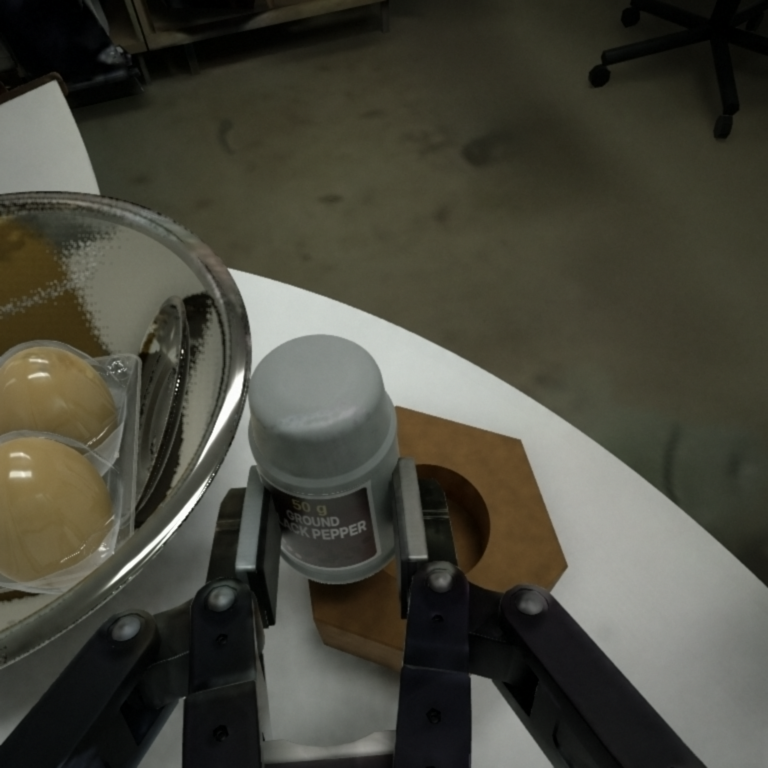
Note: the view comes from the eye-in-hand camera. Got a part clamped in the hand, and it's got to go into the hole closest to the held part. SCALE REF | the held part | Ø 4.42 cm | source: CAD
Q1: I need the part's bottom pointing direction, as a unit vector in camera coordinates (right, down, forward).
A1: [0.03, 0.63, 0.78]
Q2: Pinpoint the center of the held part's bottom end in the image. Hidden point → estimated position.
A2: (340, 516)
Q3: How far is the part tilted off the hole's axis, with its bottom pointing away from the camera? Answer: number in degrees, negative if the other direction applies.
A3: -4
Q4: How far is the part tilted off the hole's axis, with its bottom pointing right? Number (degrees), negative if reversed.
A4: 1
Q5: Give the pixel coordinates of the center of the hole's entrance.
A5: (425, 521)
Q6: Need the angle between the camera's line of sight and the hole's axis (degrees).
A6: 22°
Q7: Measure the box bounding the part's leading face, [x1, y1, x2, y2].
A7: [270, 457, 410, 585]
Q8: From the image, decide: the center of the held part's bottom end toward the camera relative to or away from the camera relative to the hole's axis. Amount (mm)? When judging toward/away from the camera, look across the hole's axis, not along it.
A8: toward, 6.9 mm
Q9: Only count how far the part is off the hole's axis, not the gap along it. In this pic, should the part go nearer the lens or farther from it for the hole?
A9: Farther
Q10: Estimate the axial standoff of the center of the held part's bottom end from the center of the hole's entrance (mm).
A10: 23.6 mm
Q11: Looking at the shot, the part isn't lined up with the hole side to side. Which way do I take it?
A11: Right
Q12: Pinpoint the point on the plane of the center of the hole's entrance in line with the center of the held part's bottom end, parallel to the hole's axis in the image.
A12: (345, 543)
